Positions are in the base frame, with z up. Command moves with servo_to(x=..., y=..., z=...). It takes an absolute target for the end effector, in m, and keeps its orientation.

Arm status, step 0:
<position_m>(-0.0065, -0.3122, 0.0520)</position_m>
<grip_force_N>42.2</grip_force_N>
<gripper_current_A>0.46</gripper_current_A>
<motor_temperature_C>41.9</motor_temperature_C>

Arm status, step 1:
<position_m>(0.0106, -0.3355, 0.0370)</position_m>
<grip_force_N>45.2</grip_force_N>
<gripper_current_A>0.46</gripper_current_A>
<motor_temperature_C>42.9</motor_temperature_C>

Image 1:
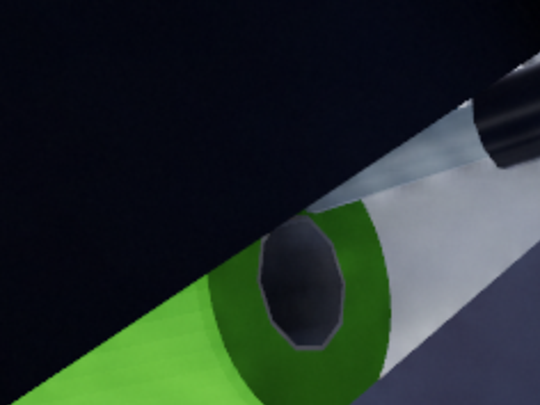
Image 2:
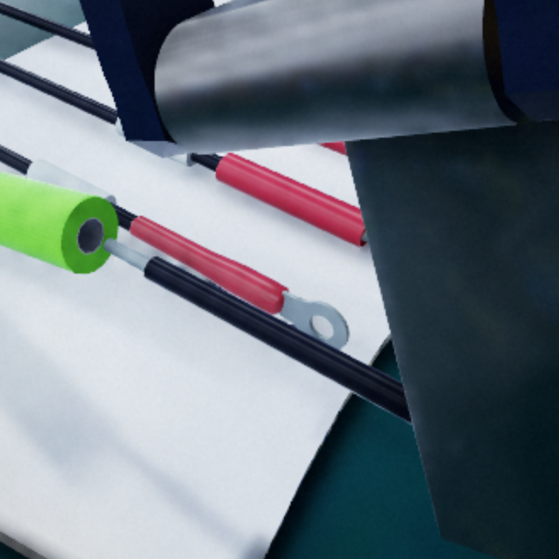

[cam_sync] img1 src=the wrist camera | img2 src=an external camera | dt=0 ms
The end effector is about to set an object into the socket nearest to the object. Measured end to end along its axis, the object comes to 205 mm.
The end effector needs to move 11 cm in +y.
servo_to(x=0.0106, y=-0.2255, z=0.0370)
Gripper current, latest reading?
0.46 A
